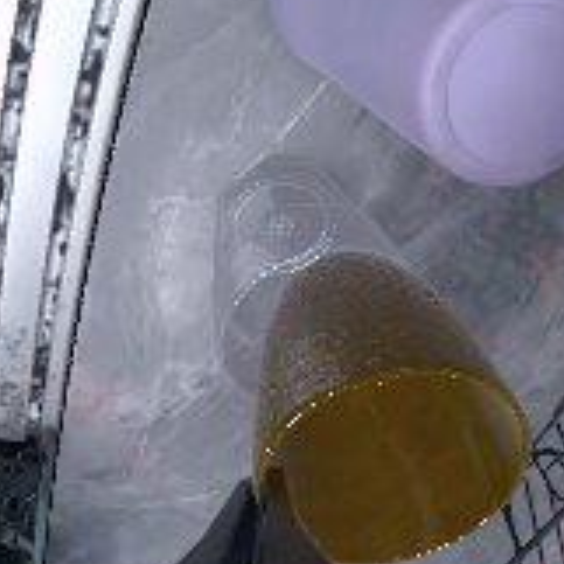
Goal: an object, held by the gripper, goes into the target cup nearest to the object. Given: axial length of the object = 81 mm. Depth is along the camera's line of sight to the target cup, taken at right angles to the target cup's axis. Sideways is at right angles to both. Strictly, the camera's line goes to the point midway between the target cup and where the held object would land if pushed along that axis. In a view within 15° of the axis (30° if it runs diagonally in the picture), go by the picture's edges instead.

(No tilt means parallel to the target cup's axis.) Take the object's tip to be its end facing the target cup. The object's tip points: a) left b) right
b

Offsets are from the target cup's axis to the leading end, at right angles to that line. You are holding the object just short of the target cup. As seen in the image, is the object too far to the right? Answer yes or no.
Yes

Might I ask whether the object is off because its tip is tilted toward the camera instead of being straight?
No

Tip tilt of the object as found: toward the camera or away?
As found, the tip is tilted 9° away from the camera.

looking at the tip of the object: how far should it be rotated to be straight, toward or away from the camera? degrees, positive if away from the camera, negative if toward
-9°

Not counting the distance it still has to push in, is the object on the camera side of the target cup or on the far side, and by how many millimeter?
On the camera side, 18.7 mm.

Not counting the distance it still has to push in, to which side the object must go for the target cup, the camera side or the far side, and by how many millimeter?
To the far side, 18.7 mm.
